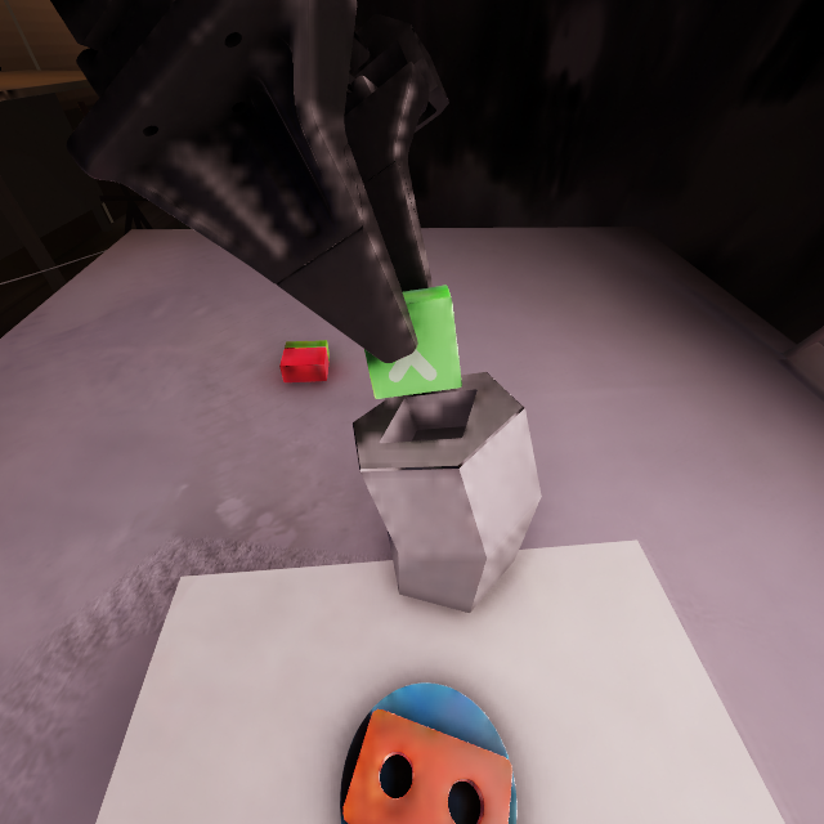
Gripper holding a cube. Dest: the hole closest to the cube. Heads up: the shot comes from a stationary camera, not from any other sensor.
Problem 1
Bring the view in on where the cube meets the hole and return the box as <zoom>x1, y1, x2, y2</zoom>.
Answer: <zoom>280, 280, 530, 530</zoom>
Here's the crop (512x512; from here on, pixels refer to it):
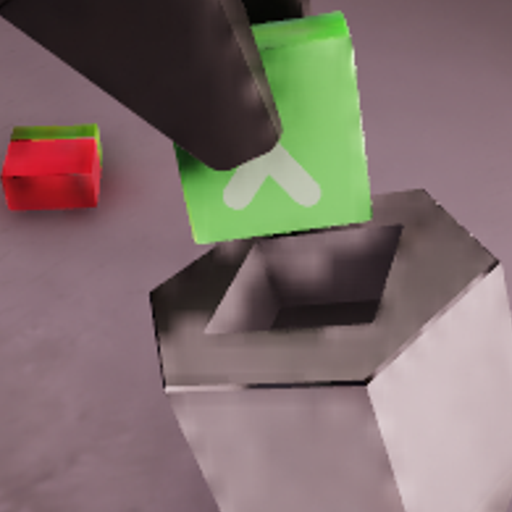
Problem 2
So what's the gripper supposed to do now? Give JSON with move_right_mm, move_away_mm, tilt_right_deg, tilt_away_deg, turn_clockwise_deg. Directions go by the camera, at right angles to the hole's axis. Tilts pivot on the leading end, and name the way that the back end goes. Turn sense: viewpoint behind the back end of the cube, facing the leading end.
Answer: {"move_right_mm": -0.3, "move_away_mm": 0.5, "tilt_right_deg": -8, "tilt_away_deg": -5, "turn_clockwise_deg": 17}
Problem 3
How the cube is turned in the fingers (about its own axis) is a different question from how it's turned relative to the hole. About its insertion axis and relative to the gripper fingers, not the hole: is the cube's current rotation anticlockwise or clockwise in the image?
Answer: anticlockwise
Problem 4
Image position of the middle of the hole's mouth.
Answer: (307, 276)
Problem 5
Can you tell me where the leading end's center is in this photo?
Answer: (285, 203)
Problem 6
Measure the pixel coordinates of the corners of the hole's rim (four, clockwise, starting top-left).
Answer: (256, 240), (404, 223), (373, 324), (202, 334)
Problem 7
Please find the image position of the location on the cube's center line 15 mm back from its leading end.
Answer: (270, 114)
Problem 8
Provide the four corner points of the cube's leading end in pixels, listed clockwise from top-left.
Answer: (213, 188), (362, 166), (373, 222), (194, 246)
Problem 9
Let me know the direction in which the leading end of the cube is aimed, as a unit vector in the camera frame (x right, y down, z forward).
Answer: [0.16, 0.90, 0.41]
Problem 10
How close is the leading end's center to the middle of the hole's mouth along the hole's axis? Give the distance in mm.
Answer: 14.9 mm
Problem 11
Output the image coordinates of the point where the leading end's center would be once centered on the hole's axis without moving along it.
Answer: (283, 202)
